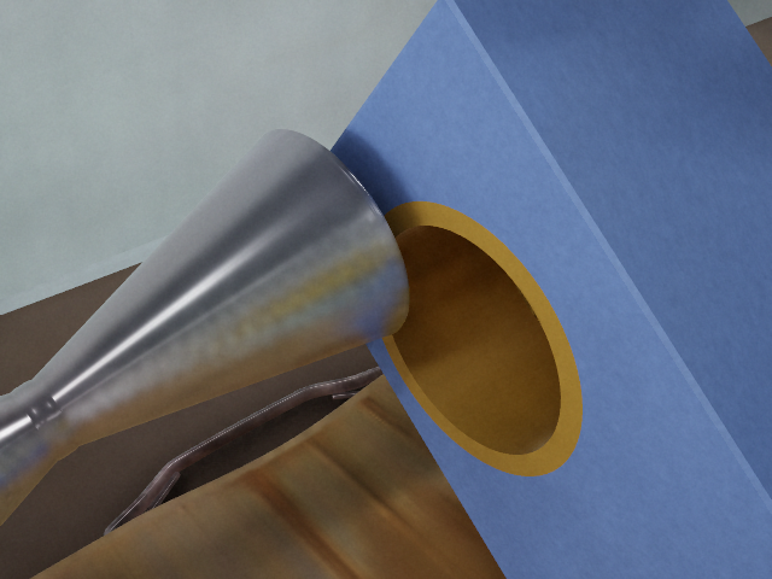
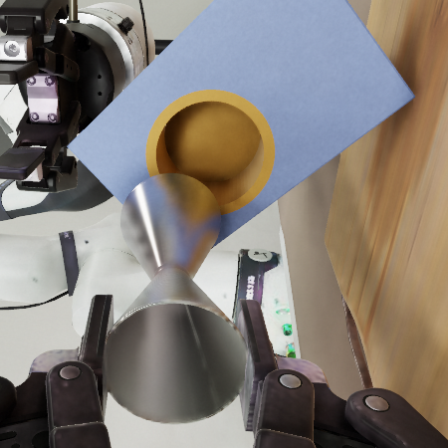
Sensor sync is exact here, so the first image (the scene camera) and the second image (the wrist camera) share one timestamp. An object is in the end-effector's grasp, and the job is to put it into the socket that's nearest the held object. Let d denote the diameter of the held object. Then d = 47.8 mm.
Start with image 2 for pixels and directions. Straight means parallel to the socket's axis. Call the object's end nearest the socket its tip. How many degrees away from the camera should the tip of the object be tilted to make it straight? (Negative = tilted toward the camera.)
-3°
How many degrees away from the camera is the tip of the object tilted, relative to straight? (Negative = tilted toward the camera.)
3°
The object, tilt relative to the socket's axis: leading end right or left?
left
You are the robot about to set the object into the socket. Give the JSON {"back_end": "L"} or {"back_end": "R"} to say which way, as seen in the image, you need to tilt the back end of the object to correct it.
{"back_end": "L"}
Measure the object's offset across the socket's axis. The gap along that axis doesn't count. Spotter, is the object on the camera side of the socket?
No
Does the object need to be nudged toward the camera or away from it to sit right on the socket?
Toward it
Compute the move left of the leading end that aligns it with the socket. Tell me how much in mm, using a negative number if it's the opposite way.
-11.5
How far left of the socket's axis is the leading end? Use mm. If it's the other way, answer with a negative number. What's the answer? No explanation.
11.5
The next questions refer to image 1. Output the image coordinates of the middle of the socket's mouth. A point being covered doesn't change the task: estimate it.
(462, 343)
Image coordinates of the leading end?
(327, 236)
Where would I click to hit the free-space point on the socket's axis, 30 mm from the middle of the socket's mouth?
(339, 418)
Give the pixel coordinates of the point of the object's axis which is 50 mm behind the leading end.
(114, 374)
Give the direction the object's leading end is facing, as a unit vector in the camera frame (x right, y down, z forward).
[0.72, -0.52, 0.46]
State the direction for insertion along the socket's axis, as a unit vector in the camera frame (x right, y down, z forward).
[0.76, -0.41, 0.49]
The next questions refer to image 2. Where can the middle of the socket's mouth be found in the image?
(209, 156)
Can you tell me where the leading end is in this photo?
(170, 222)
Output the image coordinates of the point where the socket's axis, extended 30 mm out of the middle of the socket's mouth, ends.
(206, 177)
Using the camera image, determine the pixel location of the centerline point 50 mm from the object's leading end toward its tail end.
(171, 266)
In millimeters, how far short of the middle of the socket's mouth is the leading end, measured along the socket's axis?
7.5 mm
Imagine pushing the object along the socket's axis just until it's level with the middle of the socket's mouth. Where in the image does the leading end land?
(171, 216)
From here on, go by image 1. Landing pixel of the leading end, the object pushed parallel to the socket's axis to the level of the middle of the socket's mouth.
(356, 222)
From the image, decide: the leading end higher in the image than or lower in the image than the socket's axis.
higher
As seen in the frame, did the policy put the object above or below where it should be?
Above
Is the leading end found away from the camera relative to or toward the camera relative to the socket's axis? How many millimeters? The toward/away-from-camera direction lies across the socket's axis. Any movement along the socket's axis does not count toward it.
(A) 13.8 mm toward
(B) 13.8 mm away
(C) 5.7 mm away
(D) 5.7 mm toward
B
